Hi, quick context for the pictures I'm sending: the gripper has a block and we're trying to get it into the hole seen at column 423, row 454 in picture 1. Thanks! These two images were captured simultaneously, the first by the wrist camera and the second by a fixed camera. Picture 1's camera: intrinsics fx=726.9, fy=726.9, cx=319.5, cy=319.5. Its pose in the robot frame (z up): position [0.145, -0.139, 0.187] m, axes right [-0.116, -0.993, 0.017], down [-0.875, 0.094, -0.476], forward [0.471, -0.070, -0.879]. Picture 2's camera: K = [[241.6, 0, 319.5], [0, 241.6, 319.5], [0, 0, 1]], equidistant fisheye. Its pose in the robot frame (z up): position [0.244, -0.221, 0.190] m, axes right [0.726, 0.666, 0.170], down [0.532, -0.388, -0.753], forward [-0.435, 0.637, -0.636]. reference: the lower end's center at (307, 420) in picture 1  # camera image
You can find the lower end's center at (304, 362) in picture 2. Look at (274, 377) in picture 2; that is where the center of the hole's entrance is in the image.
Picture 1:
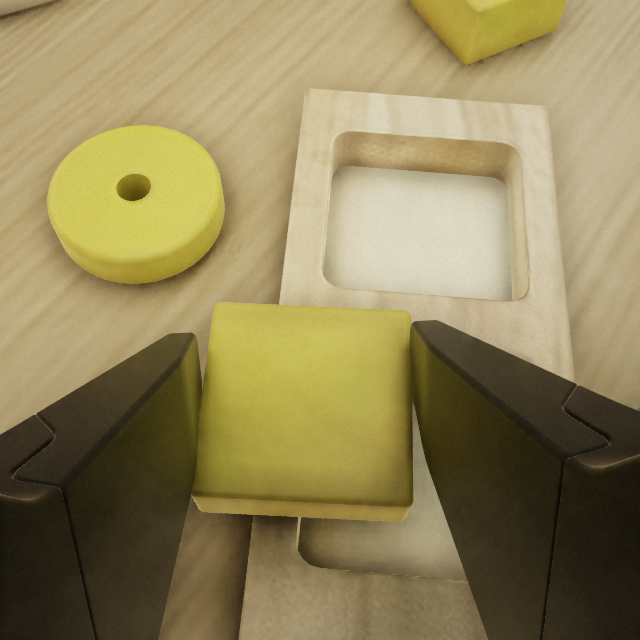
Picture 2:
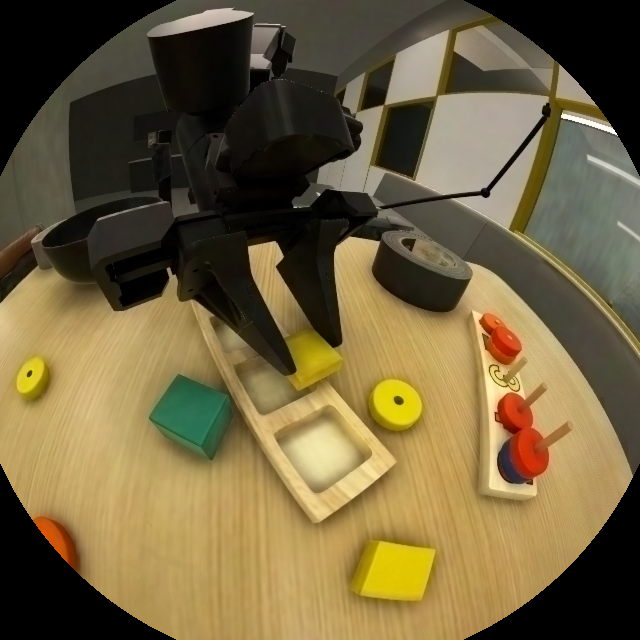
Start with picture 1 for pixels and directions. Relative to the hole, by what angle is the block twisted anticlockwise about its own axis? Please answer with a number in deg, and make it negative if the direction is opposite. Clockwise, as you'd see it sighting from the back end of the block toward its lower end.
2
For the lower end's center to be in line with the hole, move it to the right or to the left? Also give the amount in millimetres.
right, 19.7 mm
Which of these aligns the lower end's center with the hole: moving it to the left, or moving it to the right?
right
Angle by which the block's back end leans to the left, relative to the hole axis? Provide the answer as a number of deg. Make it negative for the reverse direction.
1
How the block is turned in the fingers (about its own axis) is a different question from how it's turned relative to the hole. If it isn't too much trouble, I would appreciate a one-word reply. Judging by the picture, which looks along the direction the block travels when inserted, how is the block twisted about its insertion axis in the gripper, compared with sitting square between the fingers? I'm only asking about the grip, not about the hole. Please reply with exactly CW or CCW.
CW
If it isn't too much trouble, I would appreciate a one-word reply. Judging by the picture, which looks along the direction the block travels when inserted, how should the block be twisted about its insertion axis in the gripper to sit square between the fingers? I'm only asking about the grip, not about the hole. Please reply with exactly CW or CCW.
CCW
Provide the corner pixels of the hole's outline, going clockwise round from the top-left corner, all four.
(314, 339), (535, 357), (550, 588), (292, 566)
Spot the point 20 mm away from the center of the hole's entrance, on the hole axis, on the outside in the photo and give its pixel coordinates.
(442, 410)
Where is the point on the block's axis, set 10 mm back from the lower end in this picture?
(306, 397)
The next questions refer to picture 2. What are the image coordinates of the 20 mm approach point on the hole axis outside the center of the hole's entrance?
(276, 356)
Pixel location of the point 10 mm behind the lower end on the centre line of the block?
(306, 351)
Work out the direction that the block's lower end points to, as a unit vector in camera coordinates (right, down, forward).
[-0.18, 0.76, 0.63]
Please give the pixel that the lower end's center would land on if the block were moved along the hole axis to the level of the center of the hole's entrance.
(303, 368)
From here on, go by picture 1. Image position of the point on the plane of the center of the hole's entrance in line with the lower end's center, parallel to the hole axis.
(307, 432)
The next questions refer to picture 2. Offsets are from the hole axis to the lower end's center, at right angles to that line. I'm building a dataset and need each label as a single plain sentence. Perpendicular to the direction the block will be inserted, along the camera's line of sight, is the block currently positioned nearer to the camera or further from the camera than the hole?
It is positioned further from the camera.
